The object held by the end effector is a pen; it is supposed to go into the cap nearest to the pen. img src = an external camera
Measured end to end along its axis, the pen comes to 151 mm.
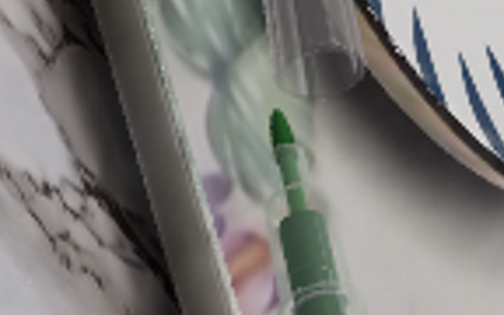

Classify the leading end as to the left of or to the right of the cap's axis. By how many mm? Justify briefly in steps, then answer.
Leading end at (275, 108), cap at (320, 73)
Gap along the axis ≈ 3.6 mm
Pushed straight in, it lands at (271, 83)
Its miss has a component of 49.7 px to the left
Scale that way ≈ 8.83 px/mm
Offset = 49.7 / 8.83 = 5.6 mm
Answer: left, 5.6 mm
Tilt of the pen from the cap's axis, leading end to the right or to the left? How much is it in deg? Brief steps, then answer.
Leading end at (275, 108)
20 mm back along its center line: (307, 253)
If it were straight, that would be at (298, 258)
The difference has a component of 9.9 px to the right
At about 9.34 px/mm, that's 9.9 / 9.34 = 1.1 mm
Its rear end leans asin(1.1 / 20) = 3° that way, so its leading end points to the left
Answer: left, 3 deg
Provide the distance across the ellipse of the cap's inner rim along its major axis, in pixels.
75 px
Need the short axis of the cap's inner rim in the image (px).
43 px
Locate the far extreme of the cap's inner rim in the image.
(323, 94)
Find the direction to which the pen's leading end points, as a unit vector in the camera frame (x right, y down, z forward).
[-0.29, -0.72, 0.63]
